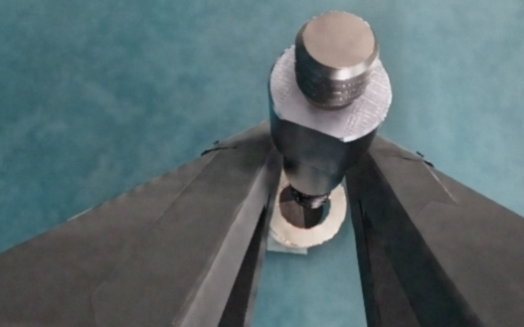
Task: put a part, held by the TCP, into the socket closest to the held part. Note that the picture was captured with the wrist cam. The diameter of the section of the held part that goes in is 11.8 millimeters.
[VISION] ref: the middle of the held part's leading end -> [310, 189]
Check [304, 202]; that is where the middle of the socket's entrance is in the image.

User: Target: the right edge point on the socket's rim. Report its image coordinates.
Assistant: [330, 202]

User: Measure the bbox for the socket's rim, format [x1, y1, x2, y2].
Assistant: [278, 176, 330, 229]

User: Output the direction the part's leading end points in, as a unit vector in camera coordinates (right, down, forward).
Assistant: [-0.03, 0.44, 0.90]

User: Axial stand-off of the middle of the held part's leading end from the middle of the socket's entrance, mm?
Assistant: Unclear from nearly end-on: about 5 to 18 mm. A side view would settle it.

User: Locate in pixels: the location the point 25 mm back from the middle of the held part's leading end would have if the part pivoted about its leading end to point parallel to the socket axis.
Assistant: [330, 169]

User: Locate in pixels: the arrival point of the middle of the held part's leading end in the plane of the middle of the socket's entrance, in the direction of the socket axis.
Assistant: [306, 193]

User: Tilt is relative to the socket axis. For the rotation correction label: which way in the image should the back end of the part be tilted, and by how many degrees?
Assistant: Right, 7°

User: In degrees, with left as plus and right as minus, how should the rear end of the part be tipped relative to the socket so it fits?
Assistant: -7°

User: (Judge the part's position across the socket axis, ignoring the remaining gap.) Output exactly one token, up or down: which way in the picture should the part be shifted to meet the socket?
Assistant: down

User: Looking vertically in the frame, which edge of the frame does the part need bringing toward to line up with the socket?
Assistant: The bottom edge

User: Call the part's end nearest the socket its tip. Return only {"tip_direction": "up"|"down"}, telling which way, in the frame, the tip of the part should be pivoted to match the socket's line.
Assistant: {"tip_direction": "up"}

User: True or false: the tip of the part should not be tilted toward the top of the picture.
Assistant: False

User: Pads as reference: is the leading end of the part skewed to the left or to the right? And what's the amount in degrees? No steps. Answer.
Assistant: 1° left

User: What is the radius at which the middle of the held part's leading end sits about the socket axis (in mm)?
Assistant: 2
